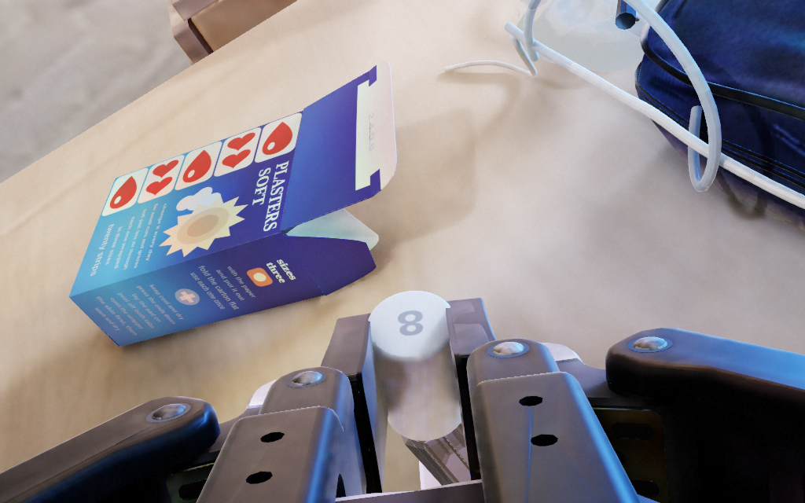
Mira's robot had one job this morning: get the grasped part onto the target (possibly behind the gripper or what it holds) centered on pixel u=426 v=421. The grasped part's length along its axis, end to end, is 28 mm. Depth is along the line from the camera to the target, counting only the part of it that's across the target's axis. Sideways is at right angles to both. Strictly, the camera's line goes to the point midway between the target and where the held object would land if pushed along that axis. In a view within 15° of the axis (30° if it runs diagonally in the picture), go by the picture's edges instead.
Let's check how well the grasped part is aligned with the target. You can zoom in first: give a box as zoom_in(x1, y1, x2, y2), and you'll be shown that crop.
zoom_in(280, 253, 530, 503)
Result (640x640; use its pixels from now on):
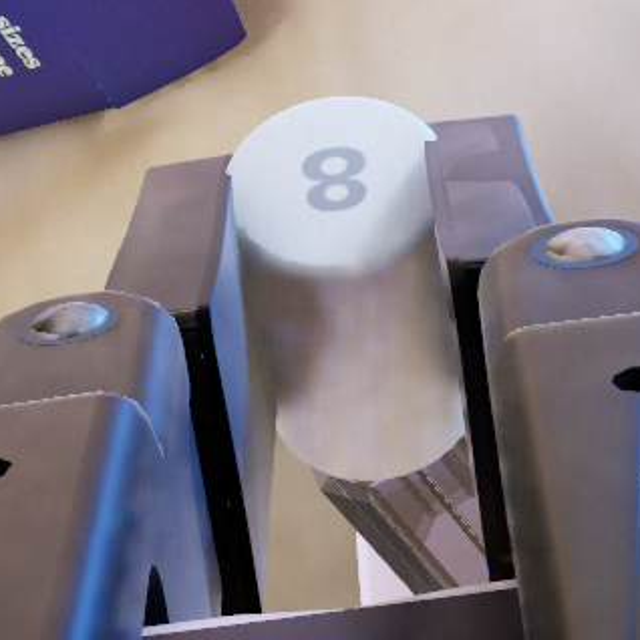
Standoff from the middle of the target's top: 6.1 mm
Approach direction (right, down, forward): [0.41, 0.61, 0.68]
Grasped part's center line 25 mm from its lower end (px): (338, 200)
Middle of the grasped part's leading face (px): (373, 387)
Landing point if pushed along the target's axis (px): (401, 421)
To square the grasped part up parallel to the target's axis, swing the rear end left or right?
Left
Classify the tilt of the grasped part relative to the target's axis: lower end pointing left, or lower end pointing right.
Left
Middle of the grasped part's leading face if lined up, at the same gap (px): (345, 396)
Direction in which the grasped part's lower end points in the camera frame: [0.13, 0.70, 0.71]
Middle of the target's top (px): (374, 430)
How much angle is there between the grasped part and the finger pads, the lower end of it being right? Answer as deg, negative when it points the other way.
0
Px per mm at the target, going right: 11.7
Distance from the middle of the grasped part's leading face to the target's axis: 2.6 mm
